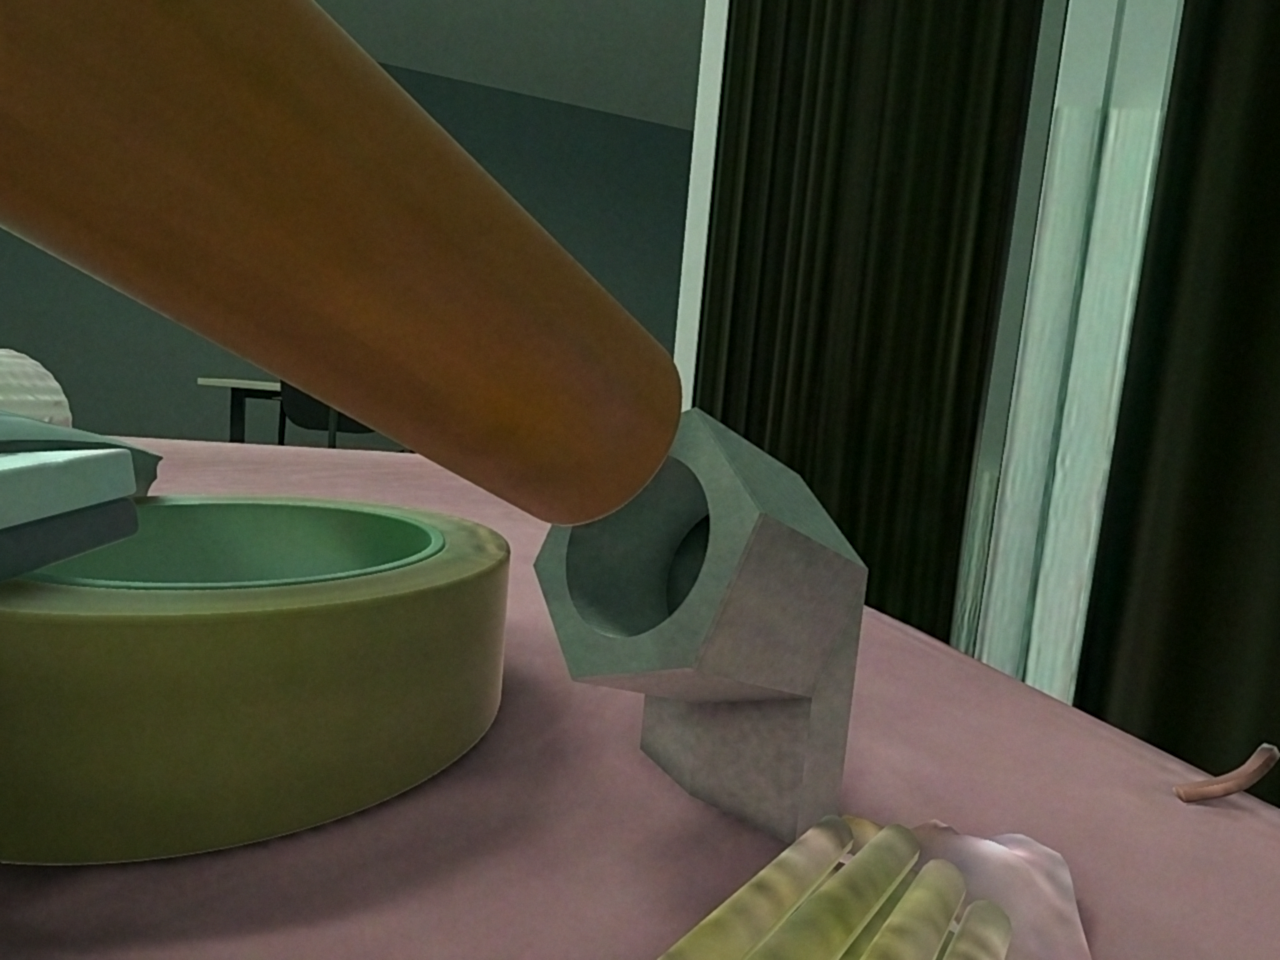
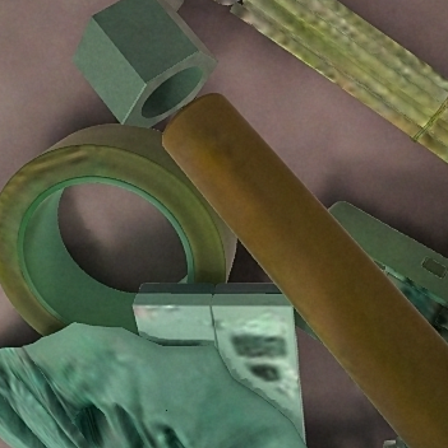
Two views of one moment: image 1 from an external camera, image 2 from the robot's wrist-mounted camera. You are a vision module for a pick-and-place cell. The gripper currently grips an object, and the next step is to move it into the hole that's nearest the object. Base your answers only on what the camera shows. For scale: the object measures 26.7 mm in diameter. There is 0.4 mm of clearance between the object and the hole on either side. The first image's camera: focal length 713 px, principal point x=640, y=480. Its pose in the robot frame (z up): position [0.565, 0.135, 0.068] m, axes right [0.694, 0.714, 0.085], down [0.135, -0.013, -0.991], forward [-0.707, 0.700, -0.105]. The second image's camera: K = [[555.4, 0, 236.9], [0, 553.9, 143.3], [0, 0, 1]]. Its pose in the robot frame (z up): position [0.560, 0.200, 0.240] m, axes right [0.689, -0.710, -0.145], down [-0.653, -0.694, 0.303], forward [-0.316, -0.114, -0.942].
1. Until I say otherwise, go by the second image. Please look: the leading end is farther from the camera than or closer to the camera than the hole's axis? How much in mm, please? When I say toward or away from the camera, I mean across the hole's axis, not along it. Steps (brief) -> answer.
The second image: leading end at x=192, y=119, hole at x=172, y=92
The first image: leading end at x=599, y=432, hole at x=632, y=542
Let g be the gap along the axis, d the offset away from the second image's camera, and s the offset to the right in the second image
s ≈ -0.4 mm
In the second image it looks 10.9 mm out along the axis: 0.94 g + 0.35 d = 10.9
In the first image it looks -11.4 mm across the axis (down is positive): 0.96 d + 0.29 s = -11.4
Solving: g = 16.0 mm, d = -11.8 mm
Answer: Closer, 11.8 mm
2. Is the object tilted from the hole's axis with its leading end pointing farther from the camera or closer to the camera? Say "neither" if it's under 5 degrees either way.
Farther
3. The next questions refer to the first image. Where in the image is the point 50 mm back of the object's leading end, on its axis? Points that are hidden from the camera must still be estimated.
x=206, y=140
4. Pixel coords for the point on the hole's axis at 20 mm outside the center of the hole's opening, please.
x=528, y=500
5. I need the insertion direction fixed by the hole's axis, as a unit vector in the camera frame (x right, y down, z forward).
[0.64, 0.32, 0.69]
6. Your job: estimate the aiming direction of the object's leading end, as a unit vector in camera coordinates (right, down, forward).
[0.56, 0.40, 0.72]
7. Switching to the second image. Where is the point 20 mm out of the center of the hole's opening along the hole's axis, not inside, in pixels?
x=206, y=134
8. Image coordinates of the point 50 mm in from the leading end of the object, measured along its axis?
x=289, y=232
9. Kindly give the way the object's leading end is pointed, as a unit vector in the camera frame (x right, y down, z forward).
[-0.62, -0.71, 0.32]
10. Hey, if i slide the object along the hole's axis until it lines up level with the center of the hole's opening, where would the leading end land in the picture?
x=164, y=84
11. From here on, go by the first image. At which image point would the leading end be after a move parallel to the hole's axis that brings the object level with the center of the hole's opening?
x=675, y=473
